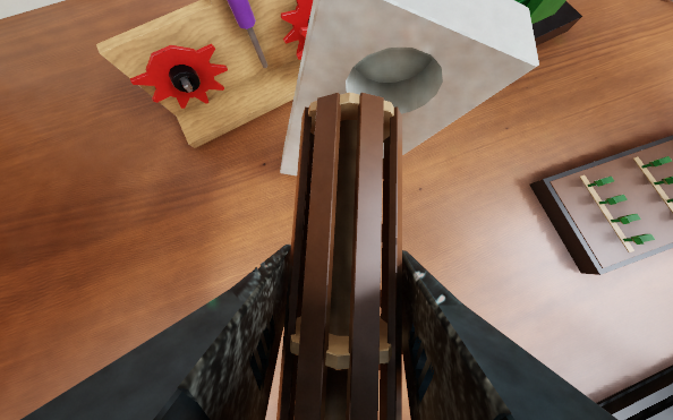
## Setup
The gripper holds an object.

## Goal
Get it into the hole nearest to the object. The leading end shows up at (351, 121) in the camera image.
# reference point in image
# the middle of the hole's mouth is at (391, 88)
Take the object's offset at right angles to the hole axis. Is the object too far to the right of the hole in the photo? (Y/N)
N

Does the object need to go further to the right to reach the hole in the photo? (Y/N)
Y

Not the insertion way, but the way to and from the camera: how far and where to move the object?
5.0 mm farther from the camera

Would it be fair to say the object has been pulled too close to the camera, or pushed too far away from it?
pulled

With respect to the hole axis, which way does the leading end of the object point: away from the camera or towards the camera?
towards

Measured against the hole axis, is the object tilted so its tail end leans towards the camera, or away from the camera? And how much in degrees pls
5° away

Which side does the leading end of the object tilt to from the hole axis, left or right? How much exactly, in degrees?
1° left
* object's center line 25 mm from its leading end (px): (349, 175)
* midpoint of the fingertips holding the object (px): (345, 257)
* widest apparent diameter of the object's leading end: 100 px
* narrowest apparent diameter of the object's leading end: 49 px
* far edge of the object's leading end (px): (354, 141)
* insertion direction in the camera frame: [0.08, -0.96, 0.26]

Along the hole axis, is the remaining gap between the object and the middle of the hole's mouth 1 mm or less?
no
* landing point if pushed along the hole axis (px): (354, 81)
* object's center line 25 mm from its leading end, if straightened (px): (347, 174)
